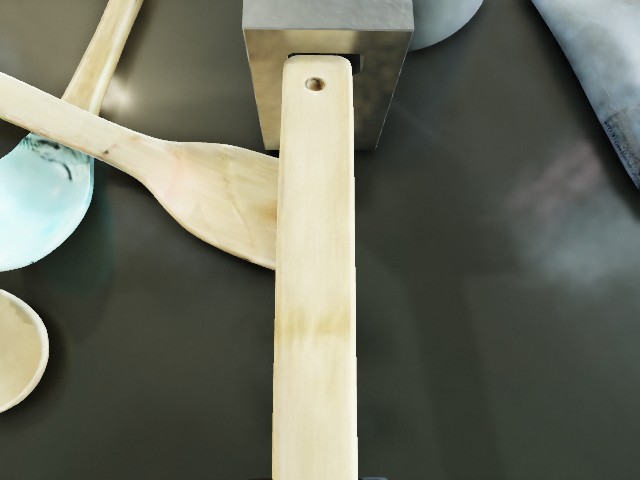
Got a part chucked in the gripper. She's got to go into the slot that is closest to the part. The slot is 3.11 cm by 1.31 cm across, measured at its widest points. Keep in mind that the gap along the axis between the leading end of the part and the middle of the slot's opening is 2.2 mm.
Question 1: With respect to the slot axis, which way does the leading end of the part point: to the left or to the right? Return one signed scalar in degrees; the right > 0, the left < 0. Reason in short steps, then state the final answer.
Leading end at [317, 60]
50 mm back along its center line: [317, 166]
If it were straight, that would be at [318, 180]
The difference has a component of 1.3 px to the left
At about 2.88 px/mm, that's 1.3 / 2.88 = 0.5 mm
Its back end leans asin(0.5 / 50) = 1° that way, so its leading end points to the right
Answer: +1
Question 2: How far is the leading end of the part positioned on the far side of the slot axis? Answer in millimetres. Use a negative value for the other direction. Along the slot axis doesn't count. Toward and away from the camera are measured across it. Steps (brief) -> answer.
Leading end at [317, 60], slot at [324, 64]
Gap along the axis ≈ 2.2 mm
Pushed straight in, it lands at [317, 55]
Its miss has a component of 8.5 px nearer to the camera
Scale that way ≈ 1.66 px/mm
Offset = 8.5 / 1.66 = 5.1 mm
Answer: -5.1
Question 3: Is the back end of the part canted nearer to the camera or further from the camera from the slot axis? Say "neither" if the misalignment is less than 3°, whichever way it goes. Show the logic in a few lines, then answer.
If it were straight, the part would be seen about 53° from end-on
It's seen about 41° from end-on
Its back end leans 53 - 41 = 12° nearer to the camera, so its leading end points further from the camera
Answer: nearer
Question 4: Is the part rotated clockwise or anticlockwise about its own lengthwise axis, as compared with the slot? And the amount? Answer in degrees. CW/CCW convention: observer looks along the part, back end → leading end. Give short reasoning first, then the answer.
Across its leading end, its midline runs from [289, 60] to [345, 60]
Matched to the slot, that would run from [289, 59] to [345, 61]
So it's rolled about 1° anticlockwise
Answer: 1° anticlockwise
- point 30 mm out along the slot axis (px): [325, 131]
